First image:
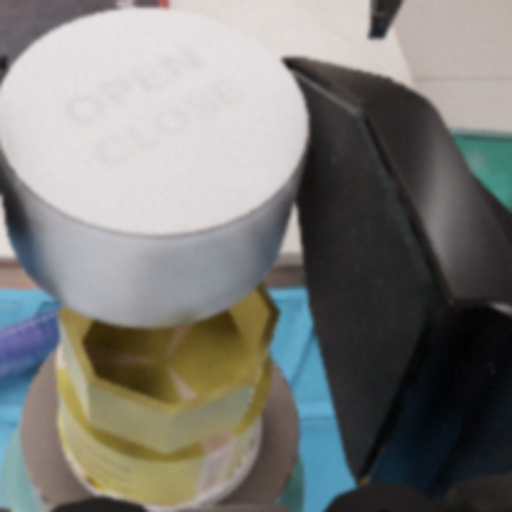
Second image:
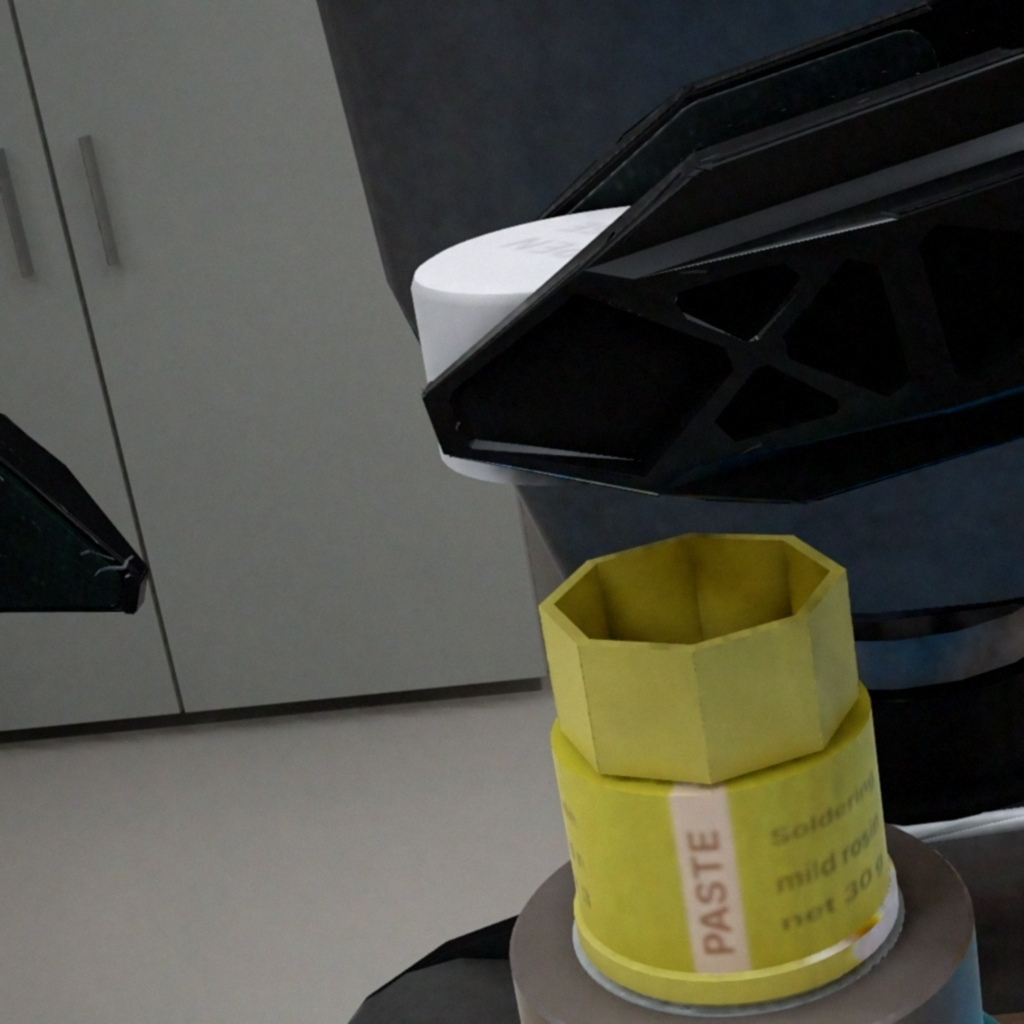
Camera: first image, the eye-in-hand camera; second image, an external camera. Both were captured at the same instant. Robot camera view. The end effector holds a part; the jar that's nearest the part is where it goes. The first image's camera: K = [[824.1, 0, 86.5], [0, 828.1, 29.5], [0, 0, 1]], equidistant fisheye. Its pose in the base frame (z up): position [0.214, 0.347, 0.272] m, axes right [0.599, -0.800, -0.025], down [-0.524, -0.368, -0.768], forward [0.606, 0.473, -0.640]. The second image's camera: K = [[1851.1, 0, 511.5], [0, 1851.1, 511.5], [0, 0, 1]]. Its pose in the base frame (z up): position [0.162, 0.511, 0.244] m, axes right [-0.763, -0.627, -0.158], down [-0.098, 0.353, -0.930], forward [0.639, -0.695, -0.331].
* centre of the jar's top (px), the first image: (169, 314)
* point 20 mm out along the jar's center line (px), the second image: (663, 395)
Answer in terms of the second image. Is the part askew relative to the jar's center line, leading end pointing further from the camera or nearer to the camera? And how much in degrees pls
nearer, 0.7°
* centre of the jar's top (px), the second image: (690, 587)
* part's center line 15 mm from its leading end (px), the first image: (151, 119)
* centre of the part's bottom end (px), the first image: (146, 204)
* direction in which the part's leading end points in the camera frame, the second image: [0.15, 0.93, 0.32]
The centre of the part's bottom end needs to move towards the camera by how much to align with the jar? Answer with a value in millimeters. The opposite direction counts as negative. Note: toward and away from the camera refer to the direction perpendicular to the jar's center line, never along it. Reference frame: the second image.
-4
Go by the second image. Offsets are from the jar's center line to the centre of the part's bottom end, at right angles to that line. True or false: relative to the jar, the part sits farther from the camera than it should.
False
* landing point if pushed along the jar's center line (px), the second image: (647, 607)
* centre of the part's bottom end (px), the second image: (620, 423)
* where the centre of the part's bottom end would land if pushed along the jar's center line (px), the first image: (142, 288)
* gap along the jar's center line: 19 mm
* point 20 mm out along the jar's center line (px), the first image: (178, 227)
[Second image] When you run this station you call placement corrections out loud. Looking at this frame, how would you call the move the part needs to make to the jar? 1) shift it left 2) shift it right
2
